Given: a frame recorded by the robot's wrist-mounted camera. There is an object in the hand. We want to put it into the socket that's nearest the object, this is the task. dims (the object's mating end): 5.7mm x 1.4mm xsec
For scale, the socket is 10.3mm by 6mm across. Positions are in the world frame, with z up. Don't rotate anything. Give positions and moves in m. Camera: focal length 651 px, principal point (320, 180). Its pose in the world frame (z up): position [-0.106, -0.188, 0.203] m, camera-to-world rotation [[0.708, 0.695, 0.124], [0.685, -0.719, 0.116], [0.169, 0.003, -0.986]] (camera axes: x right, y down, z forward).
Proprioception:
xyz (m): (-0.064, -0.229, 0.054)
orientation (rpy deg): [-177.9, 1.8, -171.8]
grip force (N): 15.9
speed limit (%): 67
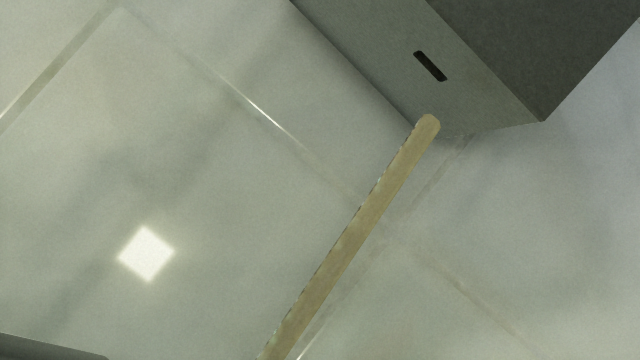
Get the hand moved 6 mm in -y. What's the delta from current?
(0.000, -0.006, 0.000)
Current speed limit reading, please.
67%
